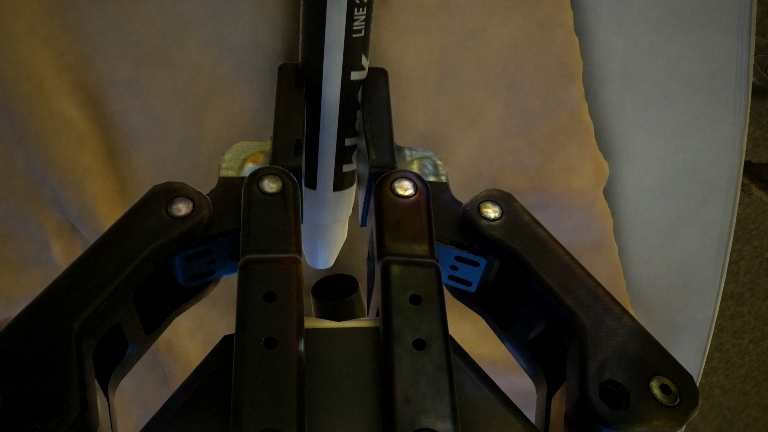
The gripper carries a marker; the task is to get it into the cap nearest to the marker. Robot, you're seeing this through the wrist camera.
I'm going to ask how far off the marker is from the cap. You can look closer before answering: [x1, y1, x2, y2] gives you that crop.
[210, 120, 500, 410]
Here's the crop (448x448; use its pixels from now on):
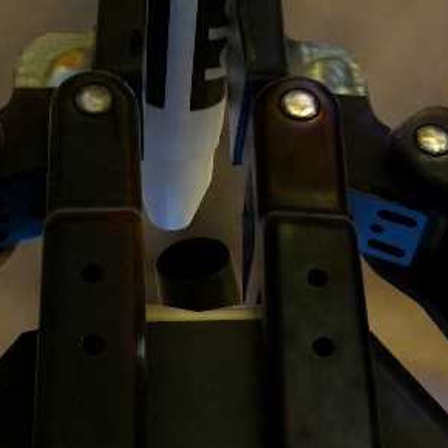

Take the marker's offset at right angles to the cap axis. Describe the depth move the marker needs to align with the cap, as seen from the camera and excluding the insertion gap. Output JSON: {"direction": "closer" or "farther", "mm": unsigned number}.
{"direction": "farther", "mm": 5.5}

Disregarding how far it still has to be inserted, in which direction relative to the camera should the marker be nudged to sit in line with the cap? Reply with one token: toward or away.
away

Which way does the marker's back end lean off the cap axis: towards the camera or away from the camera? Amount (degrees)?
towards, 3°

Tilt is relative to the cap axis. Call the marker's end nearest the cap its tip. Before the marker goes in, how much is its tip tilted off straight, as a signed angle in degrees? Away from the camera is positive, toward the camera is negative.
+3°

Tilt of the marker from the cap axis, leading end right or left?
left
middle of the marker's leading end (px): [170, 217]
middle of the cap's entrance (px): [193, 259]
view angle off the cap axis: 54°
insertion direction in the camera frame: [0.12, 0.85, 0.51]
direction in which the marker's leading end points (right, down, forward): [-0.11, 0.85, 0.52]
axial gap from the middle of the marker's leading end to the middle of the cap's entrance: 14.7 mm
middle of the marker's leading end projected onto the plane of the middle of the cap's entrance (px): [182, 277]
